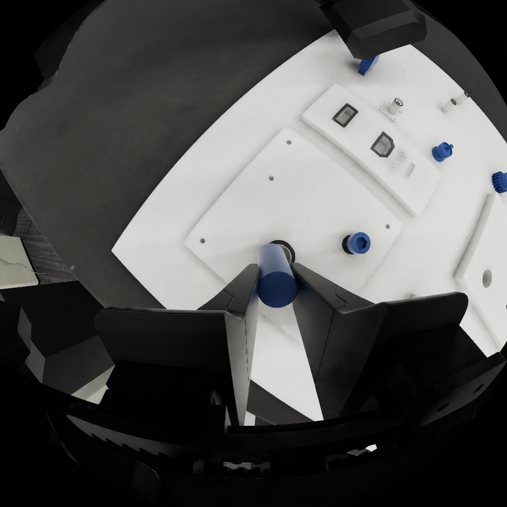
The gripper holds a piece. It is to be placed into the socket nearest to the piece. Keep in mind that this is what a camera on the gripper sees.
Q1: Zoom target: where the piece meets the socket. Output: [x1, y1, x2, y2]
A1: [230, 190, 340, 300]
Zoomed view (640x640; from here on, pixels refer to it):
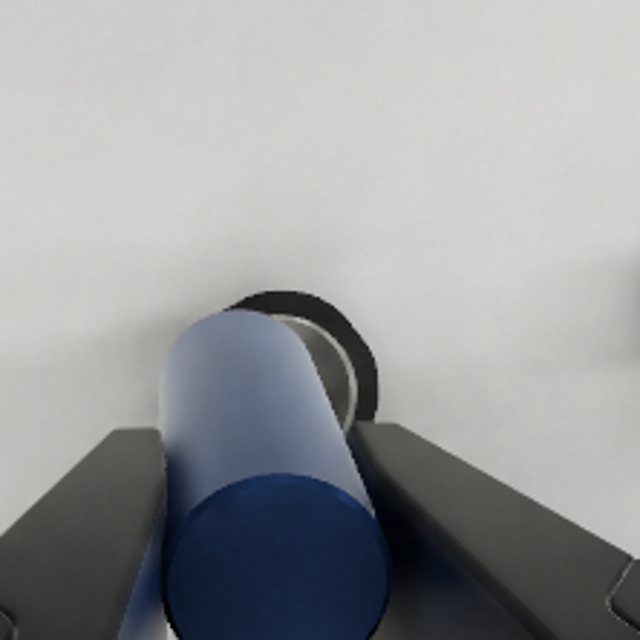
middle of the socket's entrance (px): (279, 393)
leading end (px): (237, 384)
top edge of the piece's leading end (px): (238, 308)
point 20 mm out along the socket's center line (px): (289, 394)
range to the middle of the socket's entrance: 14.8 cm
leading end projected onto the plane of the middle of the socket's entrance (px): (236, 385)
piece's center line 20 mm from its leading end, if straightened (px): (241, 383)
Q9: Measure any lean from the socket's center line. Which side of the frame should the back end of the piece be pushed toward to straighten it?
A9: Left
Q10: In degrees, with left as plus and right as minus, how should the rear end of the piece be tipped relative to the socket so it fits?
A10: +2°
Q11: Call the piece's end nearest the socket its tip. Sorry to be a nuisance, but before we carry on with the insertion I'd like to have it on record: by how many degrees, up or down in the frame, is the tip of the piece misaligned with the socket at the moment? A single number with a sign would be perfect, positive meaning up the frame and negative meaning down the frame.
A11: +16°
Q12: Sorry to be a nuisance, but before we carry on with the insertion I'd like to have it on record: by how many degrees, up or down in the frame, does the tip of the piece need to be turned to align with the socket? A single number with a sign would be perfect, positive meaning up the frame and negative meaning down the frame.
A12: -16°
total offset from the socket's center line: 4.8 mm
